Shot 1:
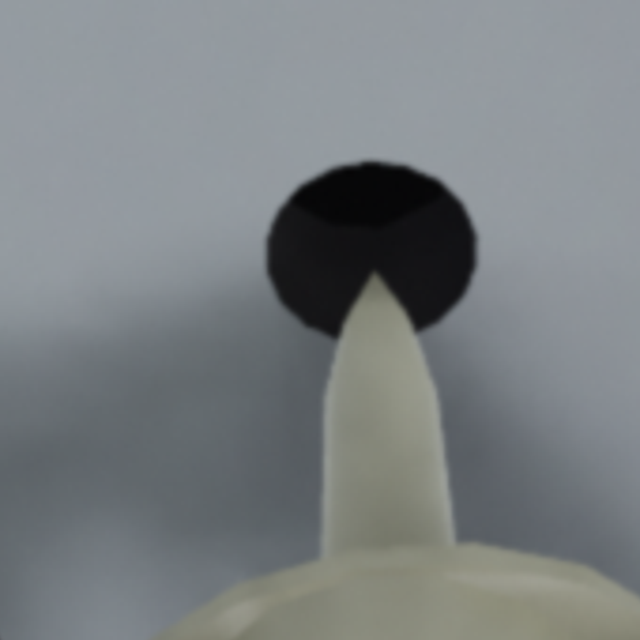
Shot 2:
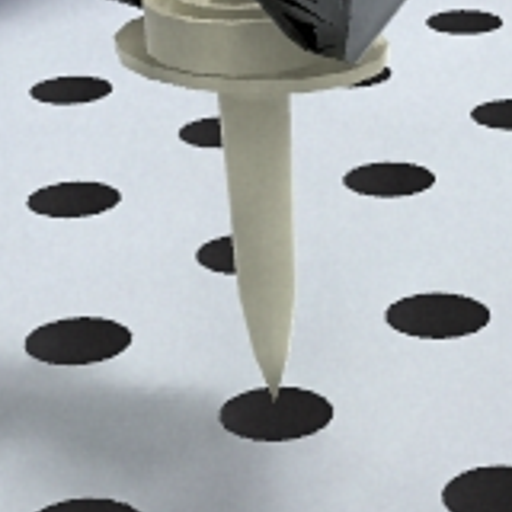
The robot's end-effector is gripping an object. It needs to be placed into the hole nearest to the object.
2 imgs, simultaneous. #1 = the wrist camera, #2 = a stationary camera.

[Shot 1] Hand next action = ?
It's lined up and straight, so push it straight in.
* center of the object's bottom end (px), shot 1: (374, 270)
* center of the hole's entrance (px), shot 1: (371, 253)
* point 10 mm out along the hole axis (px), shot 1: (379, 367)
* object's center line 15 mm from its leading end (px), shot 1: (383, 457)
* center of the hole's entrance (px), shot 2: (276, 413)
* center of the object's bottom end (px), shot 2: (274, 402)
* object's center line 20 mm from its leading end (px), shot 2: (260, 195)
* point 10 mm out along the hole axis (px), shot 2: (272, 312)
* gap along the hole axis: 1.2 mm
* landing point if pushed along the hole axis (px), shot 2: (275, 414)
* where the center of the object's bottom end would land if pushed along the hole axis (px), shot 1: (373, 257)
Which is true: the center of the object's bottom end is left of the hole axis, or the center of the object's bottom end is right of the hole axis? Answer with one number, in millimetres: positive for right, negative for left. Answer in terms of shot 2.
-0.1
